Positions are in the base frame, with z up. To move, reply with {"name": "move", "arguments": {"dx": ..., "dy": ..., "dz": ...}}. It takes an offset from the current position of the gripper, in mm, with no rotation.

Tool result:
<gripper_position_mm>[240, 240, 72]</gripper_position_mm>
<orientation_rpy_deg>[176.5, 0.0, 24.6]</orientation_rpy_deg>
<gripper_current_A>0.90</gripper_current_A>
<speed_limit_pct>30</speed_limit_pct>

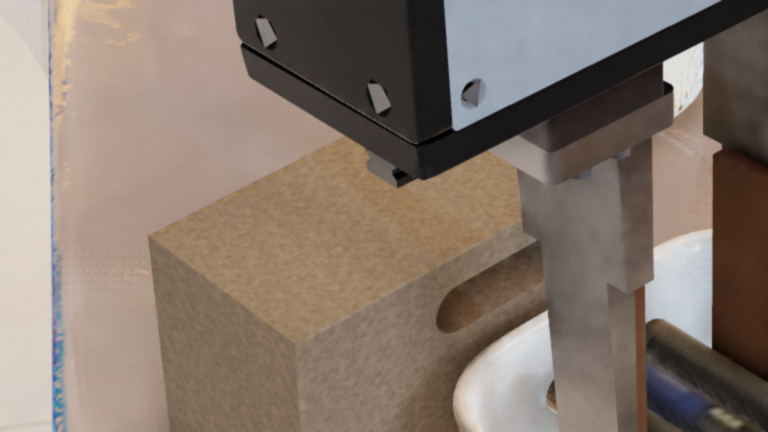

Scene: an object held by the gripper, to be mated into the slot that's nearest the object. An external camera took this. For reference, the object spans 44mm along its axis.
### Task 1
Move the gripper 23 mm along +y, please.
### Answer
{"name": "move", "arguments": {"dx": 0, "dy": 23, "dz": 0}}
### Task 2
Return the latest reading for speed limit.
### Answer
30%
